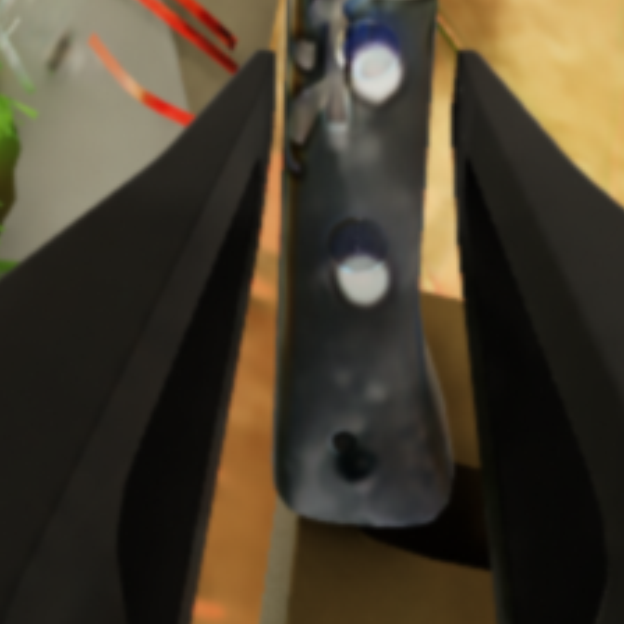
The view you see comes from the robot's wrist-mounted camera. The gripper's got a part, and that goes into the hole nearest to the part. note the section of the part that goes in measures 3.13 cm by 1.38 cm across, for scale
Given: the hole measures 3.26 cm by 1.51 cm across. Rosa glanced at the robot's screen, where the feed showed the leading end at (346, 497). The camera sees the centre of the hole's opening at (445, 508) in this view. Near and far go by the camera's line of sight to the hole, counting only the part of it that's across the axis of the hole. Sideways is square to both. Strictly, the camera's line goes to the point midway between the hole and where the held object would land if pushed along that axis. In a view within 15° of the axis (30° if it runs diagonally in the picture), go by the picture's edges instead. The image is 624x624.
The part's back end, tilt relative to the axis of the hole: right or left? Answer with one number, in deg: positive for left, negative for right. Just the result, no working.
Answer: 3.6
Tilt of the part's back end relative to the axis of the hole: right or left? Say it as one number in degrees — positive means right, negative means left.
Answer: -3.6
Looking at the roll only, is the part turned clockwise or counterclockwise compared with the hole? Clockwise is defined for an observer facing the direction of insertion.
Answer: counterclockwise
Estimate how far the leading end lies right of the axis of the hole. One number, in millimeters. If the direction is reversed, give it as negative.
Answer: -15.9
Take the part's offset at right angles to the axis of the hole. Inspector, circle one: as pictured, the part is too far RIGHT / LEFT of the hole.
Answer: Left
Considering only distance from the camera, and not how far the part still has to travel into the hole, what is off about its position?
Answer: It is too close to the camera
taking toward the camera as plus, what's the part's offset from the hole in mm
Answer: +7.8 mm
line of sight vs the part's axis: 36.9°
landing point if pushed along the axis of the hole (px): (344, 503)
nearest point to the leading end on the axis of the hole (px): (446, 501)
